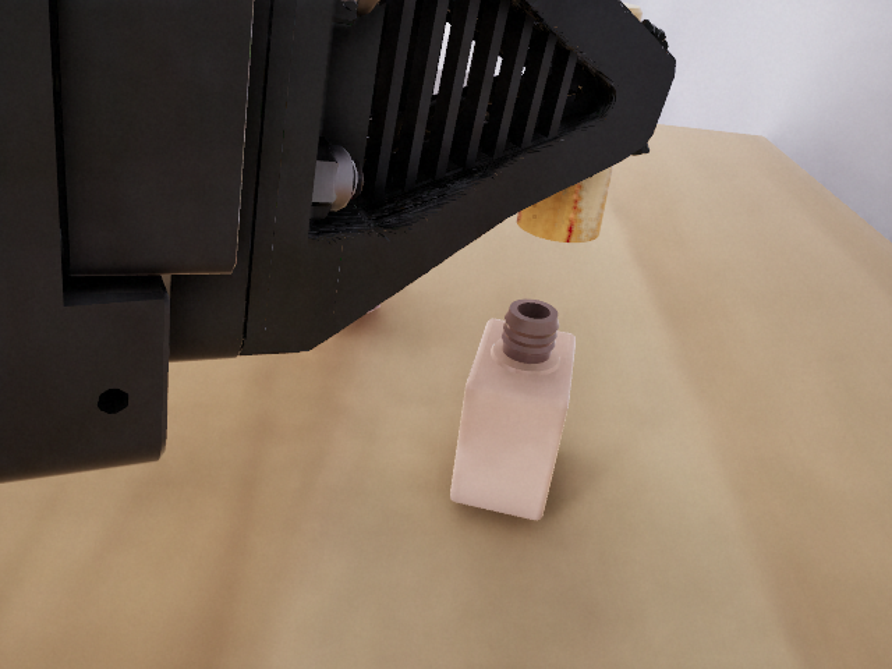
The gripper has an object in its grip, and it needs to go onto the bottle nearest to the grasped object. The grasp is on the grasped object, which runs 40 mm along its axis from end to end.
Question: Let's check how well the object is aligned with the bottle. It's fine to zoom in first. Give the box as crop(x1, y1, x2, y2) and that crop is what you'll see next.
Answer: crop(430, 140, 660, 370)
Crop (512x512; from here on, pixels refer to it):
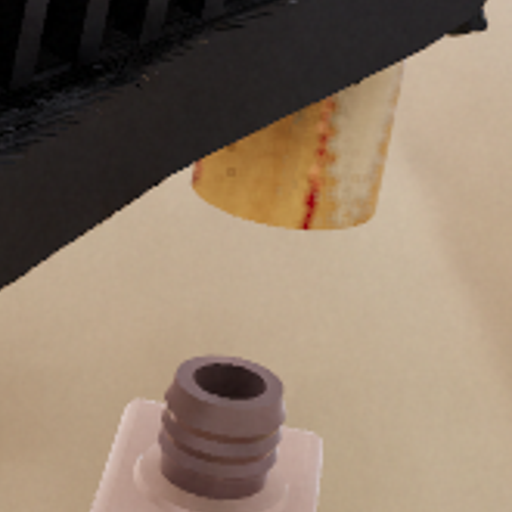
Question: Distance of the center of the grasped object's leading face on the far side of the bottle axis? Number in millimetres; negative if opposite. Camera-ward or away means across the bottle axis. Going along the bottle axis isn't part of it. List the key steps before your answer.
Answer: Bottom at [283, 193], bottle at [229, 381]
Gap along the axis ≈ 18.2 mm
Pushed straight on, it lands at [247, 377]
Its miss has a component of 6.9 px farther from the camera
Scale that way ≈ 5.06 px/mm
Offset = 6.9 / 5.06 = 1.4 mm
Final answer: 1.4
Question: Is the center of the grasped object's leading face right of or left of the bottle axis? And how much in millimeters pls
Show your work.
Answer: Bottom at [283, 193], bottle at [229, 381]
Gap along the axis ≈ 18.2 mm
Pushed straight on, it lands at [247, 377]
Its miss has a component of 16.7 px right
Scale that way ≈ 10.99 px/mm
Offset = 16.7 / 10.99 = 1.5 mm
Final answer: Right, 1.5 mm
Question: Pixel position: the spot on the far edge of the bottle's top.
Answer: [234, 356]
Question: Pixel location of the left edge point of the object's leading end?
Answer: [191, 178]
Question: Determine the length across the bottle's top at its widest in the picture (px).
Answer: 111 px
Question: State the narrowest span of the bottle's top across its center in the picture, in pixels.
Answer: 51 px
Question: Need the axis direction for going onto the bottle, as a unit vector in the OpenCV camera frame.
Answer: [-0.10, 0.85, 0.51]
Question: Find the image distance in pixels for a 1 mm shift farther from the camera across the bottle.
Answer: 5.1
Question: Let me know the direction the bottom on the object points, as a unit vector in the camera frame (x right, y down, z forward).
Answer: [-0.10, 0.86, 0.49]
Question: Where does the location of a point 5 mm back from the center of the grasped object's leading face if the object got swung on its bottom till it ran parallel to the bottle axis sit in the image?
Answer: [294, 138]
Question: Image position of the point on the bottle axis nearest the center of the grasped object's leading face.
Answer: [264, 196]
